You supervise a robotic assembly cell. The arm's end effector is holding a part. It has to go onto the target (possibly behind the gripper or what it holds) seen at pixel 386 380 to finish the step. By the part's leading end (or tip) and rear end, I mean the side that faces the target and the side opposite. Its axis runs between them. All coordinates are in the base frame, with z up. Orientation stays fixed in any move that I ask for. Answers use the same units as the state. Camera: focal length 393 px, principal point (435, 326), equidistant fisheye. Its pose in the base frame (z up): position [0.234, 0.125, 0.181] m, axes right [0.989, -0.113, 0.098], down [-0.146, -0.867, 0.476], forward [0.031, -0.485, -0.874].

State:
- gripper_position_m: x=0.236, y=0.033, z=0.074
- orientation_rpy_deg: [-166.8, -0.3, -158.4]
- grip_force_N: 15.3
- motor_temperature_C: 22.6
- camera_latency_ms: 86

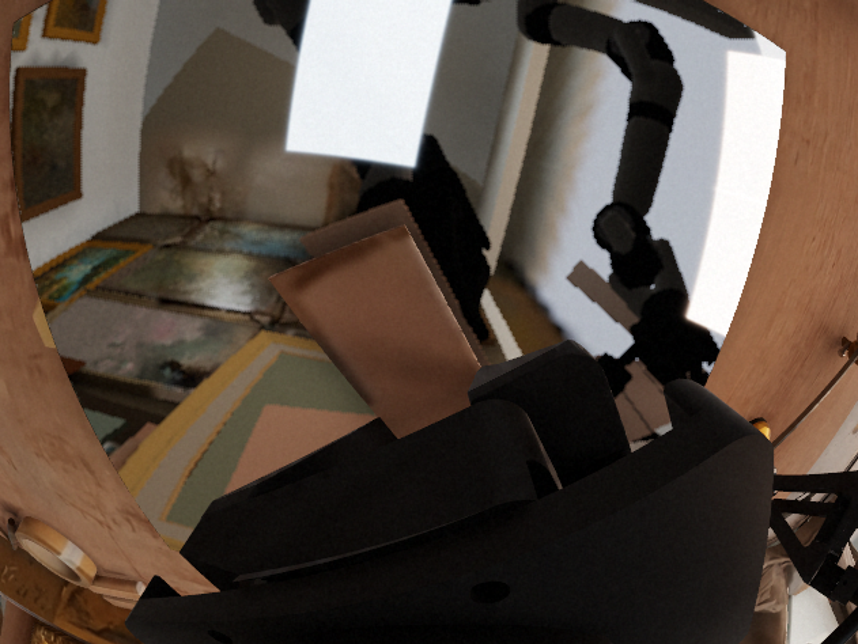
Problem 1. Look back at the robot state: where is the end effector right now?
x=0.236, y=0.033, z=0.074
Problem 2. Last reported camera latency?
86 ms
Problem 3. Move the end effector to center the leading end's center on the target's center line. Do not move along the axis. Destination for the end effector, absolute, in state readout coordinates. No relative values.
x=0.220, y=0.025, z=0.074
